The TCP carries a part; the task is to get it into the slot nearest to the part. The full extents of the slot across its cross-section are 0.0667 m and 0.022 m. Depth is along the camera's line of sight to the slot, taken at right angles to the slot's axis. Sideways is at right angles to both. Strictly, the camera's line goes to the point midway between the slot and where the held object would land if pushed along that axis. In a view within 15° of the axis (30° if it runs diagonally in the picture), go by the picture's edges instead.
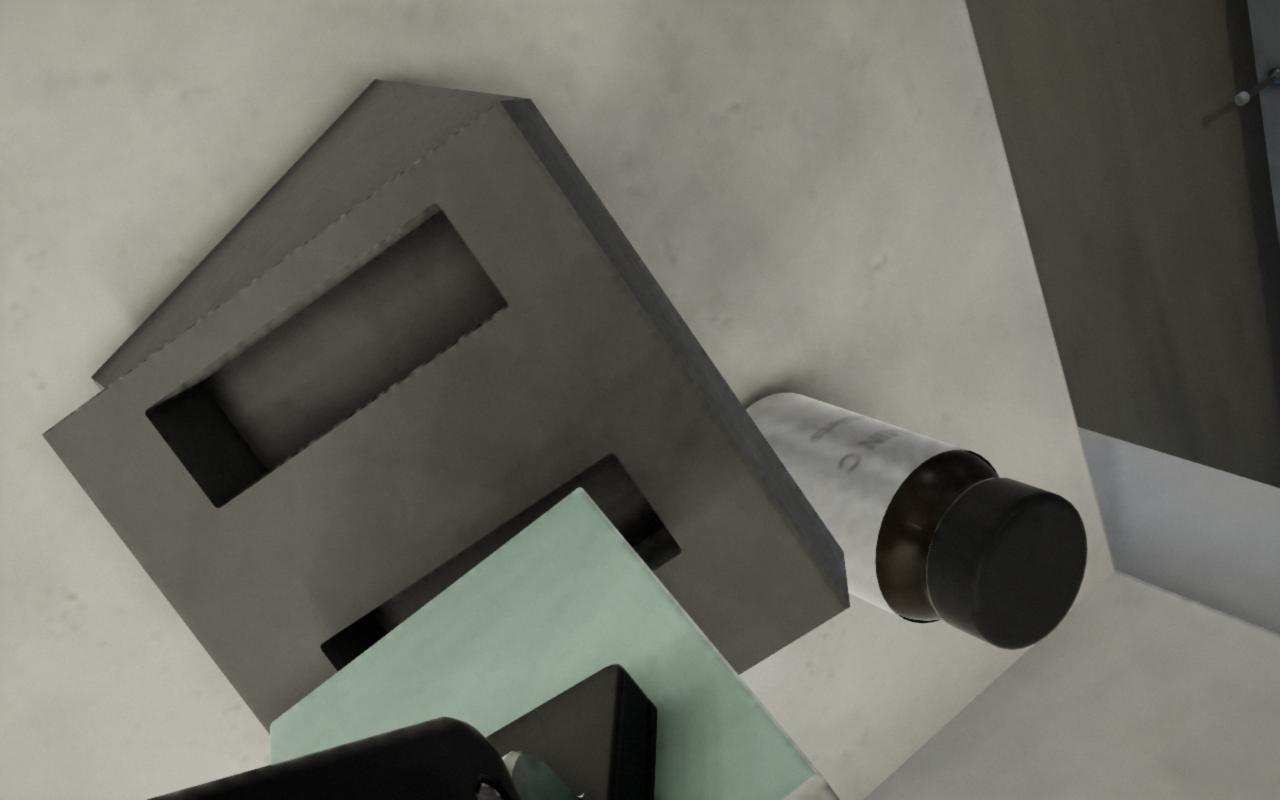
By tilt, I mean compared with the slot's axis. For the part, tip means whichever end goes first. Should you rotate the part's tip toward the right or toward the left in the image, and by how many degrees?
Toward the right, 15°

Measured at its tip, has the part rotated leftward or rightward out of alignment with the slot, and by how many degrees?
Leftward, 15°

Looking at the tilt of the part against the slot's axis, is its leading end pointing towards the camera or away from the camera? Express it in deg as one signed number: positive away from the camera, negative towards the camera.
+11

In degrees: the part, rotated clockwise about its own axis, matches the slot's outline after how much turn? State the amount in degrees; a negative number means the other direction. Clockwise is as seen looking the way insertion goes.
+1

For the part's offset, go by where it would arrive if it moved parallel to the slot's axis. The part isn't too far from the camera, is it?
Yes, it is.

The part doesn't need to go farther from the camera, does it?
No, it doesn't.

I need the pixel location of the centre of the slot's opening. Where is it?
[497, 599]

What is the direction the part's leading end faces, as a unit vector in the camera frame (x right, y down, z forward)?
[-0.22, -0.17, 0.96]

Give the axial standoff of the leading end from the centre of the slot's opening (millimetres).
19.4 mm

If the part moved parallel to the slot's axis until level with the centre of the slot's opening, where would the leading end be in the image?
[484, 607]

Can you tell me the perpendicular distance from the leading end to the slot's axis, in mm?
2.9 mm
